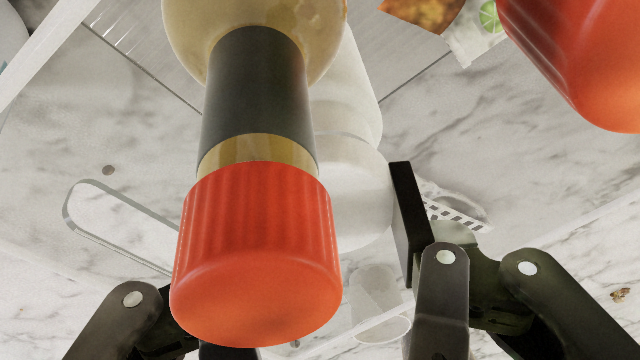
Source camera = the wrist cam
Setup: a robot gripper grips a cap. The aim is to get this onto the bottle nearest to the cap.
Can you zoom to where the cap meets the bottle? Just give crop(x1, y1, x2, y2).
crop(220, 100, 450, 330)
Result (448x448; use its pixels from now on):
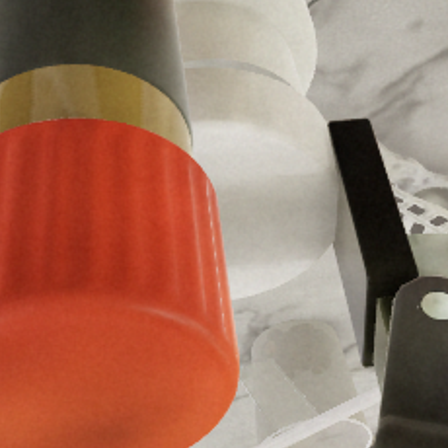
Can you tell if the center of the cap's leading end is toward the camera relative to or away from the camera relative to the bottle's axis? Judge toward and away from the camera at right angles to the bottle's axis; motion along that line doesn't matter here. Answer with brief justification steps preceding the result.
Leading end at (202, 166), bottle at (204, 146)
Gap along the axis ≈ 6.6 mm
Pushed straight on, it lands at (198, 140)
Its miss has a component of 7.1 px toward the camera
Scale that way ≈ 3.93 px/mm
Offset = 7.1 / 3.93 = 1.8 mm
So: Toward
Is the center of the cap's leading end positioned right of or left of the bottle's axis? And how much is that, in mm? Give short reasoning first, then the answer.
Leading end at (202, 166), bottle at (204, 146)
Gap along the axis ≈ 6.6 mm
Pushed straight on, it lands at (198, 140)
Its miss has a component of 5.0 px left
Scale that way ≈ 5.42 px/mm
Offset = 5.0 / 5.42 = 0.9 mm
So: Left, 0.9 mm
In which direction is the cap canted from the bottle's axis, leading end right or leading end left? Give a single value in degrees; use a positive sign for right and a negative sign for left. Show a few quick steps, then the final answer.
Leading end at (202, 166)
10 mm back along its center line: (205, 208)
If it were straight, that would be at (209, 207)
The difference has a component of 3.8 px left
At about 5.87 px/mm, that's 3.8 / 5.87 = 0.6 mm
Its back end leans asin(0.6 / 10) = 3° that way, so its leading end points right
So: 3
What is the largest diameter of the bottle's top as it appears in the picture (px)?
221 px
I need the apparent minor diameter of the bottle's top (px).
158 px
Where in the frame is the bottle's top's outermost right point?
(313, 128)
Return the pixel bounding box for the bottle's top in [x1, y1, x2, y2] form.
[93, 60, 312, 220]
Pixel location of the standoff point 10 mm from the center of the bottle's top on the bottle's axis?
(210, 185)
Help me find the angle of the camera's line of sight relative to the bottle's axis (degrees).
44°
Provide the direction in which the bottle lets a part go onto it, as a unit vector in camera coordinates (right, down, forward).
[-0.11, -0.69, 0.72]
